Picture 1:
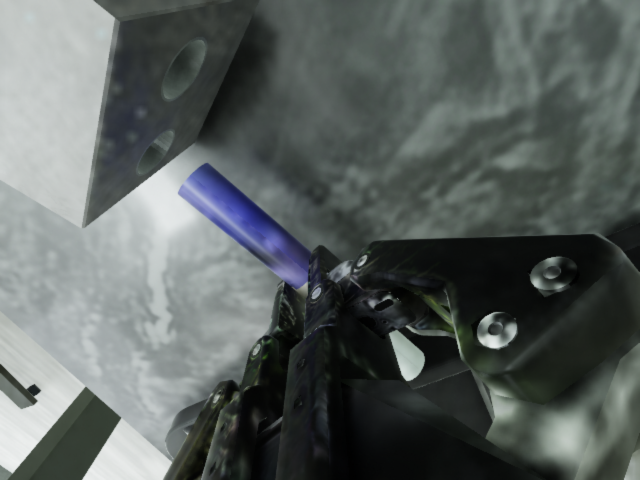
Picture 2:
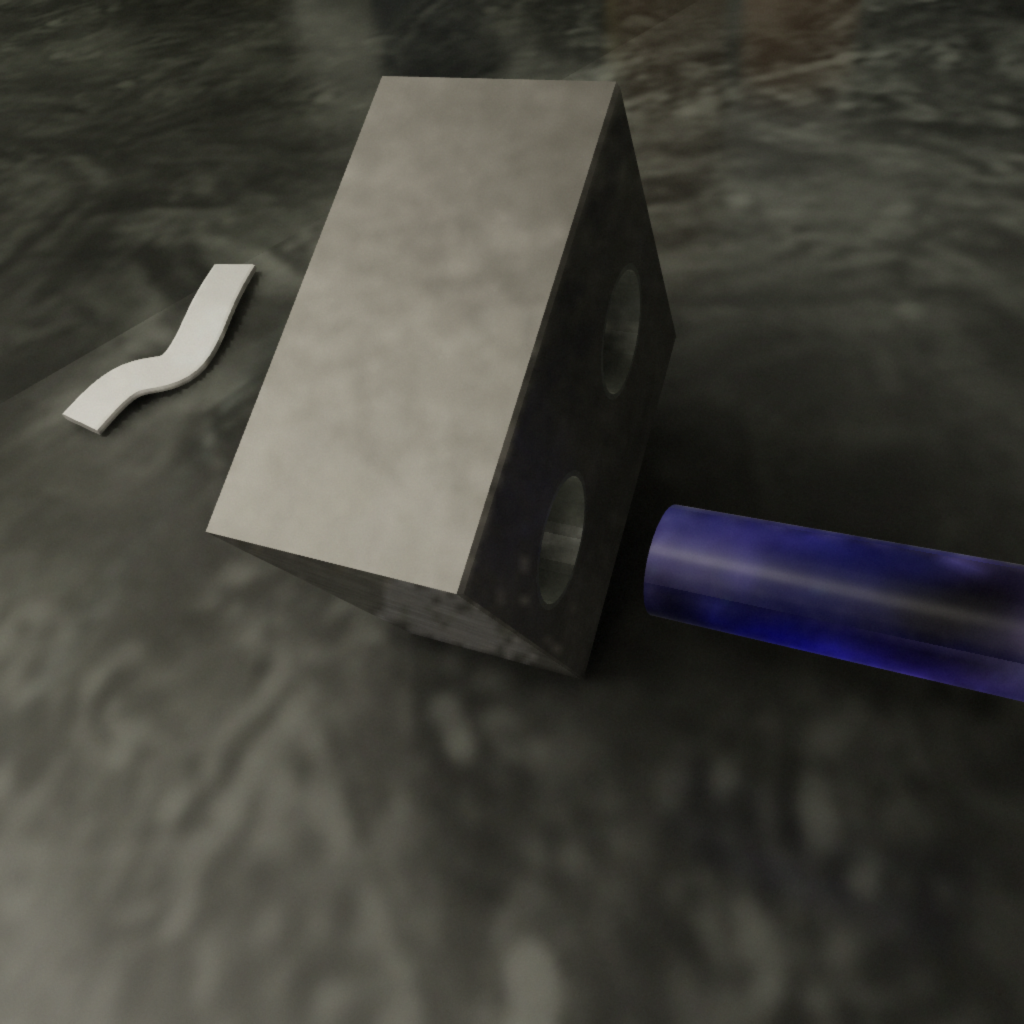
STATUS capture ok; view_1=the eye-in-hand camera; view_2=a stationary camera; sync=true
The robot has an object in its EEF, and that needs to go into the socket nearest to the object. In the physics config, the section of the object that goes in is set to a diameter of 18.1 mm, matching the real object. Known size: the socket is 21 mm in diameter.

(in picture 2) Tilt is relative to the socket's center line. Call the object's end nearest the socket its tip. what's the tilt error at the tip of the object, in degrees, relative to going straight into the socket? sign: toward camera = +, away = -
-6°
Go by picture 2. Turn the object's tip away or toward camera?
toward
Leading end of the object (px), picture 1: (192, 178)
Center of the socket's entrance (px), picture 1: (156, 152)
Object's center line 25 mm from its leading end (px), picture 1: (241, 217)
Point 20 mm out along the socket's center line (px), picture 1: (200, 184)
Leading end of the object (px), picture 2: (661, 559)
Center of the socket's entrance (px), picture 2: (562, 540)
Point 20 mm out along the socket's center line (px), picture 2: (684, 566)
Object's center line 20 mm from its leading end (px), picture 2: (793, 583)
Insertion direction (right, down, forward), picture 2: [-0.92, -0.19, 0.35]
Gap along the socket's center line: 16.3 mm
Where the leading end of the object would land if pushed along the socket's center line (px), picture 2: (563, 538)
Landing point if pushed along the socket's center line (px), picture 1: (156, 152)
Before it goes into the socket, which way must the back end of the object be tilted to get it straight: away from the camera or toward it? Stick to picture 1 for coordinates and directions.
The back end must be tilted 4° away from the camera.
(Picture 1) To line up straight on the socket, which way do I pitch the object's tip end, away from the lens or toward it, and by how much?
Toward the lens, 4°
